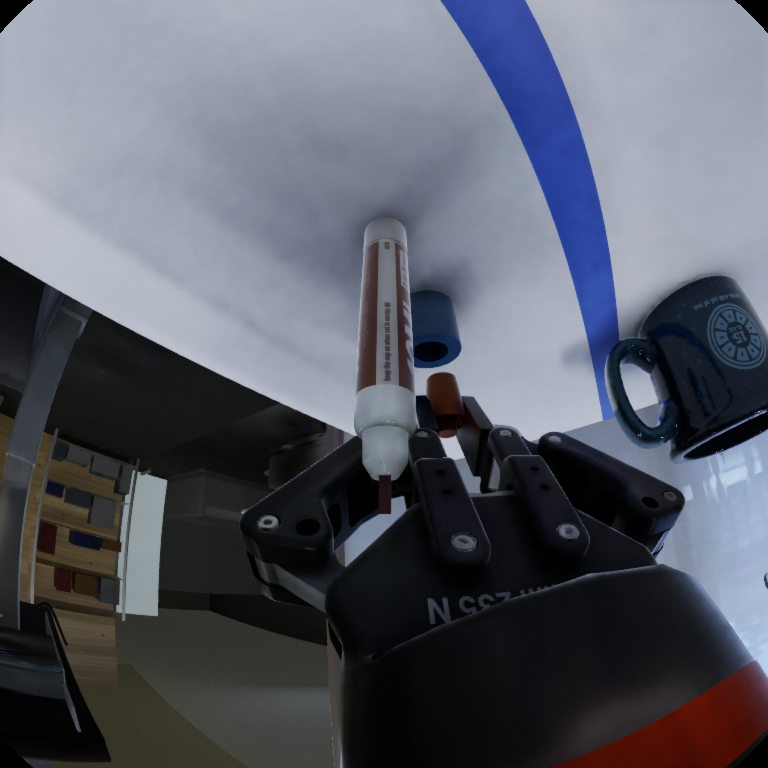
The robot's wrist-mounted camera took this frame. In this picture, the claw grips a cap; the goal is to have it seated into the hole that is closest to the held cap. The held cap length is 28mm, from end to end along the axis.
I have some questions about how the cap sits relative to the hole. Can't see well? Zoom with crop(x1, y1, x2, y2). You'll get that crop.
crop(380, 280, 550, 450)
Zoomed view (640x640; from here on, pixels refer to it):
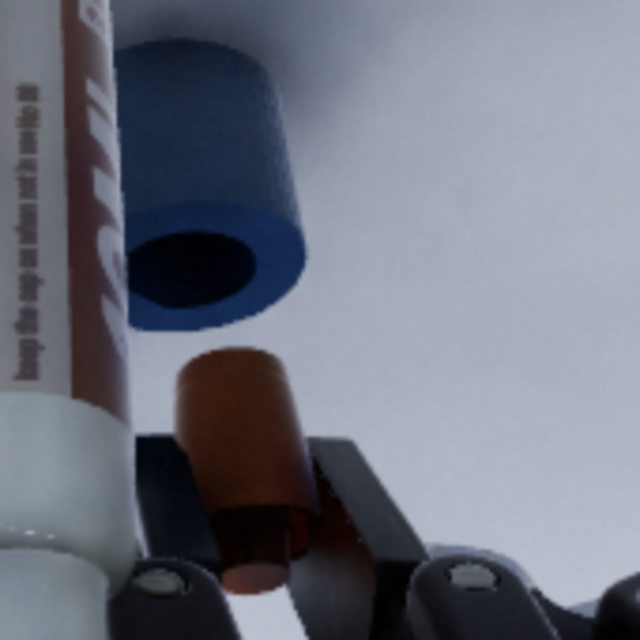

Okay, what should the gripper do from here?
Tilt the cap's rear end 5° farther from the camera, pivoting on its leading end. Shift the cap 4.1 mm left. Then guide it straight in.

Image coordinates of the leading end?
(231, 379)

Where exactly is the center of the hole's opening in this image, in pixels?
(187, 271)

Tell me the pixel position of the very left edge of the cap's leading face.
(172, 385)

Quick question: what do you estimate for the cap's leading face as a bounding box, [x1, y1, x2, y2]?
[172, 345, 288, 410]

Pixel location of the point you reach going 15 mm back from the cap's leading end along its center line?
(243, 481)

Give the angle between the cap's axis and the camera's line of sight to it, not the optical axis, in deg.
57

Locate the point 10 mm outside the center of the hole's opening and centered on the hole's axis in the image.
(194, 335)

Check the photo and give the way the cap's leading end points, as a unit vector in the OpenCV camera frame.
[-0.01, -0.84, 0.54]

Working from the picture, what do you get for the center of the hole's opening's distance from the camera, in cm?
18.3 cm

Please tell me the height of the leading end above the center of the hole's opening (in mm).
17.2

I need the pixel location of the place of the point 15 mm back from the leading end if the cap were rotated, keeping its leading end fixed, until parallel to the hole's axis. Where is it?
(243, 485)

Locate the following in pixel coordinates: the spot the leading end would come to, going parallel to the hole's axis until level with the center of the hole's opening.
(217, 266)

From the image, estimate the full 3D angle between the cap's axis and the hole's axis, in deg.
5
